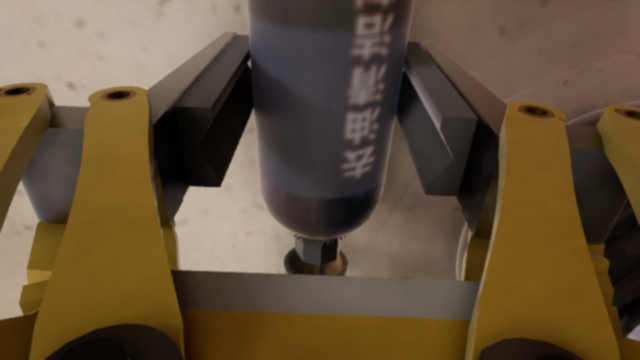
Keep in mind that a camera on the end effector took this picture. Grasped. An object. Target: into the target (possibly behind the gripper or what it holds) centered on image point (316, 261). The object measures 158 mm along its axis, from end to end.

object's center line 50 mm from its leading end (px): [322, 155]
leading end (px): [318, 248]
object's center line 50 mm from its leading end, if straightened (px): [322, 147]
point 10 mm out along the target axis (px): [316, 243]
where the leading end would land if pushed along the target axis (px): [317, 261]

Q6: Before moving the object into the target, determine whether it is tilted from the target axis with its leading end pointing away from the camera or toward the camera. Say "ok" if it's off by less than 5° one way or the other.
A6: away

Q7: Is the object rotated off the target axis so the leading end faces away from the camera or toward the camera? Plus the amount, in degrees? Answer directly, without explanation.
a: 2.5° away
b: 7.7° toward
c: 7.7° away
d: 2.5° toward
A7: c
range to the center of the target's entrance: 18.6 cm

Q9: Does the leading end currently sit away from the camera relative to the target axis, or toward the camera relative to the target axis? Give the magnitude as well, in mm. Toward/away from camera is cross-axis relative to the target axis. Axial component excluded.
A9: away, 0.2 mm
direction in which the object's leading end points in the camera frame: [-0.04, 0.82, 0.58]
